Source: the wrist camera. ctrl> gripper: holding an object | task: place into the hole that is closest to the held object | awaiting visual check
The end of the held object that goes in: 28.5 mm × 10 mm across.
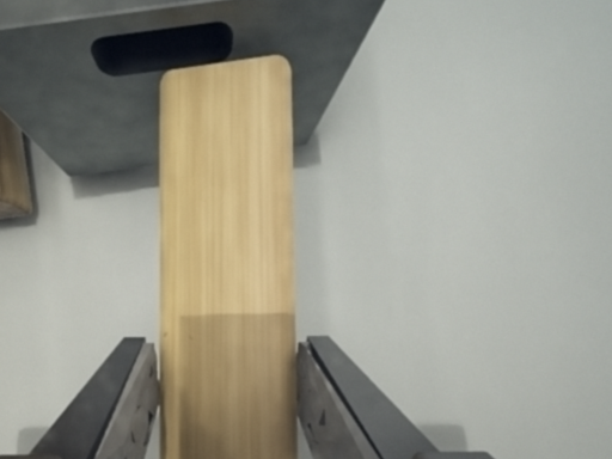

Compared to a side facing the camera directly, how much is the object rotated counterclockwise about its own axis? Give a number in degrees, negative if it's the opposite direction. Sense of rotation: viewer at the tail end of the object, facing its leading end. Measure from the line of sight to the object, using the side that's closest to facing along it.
8
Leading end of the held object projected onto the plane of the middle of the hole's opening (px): [221, 52]
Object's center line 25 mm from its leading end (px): [225, 188]

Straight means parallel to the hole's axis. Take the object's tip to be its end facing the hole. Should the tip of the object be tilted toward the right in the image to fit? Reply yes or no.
no

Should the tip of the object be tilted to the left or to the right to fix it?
The tip should be tilted to the left.

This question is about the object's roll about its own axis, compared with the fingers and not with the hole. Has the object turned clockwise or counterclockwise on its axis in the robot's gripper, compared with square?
Counterclockwise

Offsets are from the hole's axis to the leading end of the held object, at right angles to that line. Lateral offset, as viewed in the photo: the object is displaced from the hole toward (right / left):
Right
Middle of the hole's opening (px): [163, 51]

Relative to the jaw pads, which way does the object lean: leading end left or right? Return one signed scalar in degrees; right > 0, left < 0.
0
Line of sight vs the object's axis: 51 deg
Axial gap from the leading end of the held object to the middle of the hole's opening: 5 mm

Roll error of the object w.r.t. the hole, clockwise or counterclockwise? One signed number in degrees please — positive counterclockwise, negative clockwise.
10

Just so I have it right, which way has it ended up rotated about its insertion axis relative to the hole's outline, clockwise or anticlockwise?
Anticlockwise
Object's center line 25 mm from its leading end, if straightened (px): [239, 190]

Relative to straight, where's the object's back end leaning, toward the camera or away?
It's leaning toward the camera.

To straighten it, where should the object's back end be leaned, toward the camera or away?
It should be leaned away from the camera.

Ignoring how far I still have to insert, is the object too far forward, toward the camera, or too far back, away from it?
It's too far back.
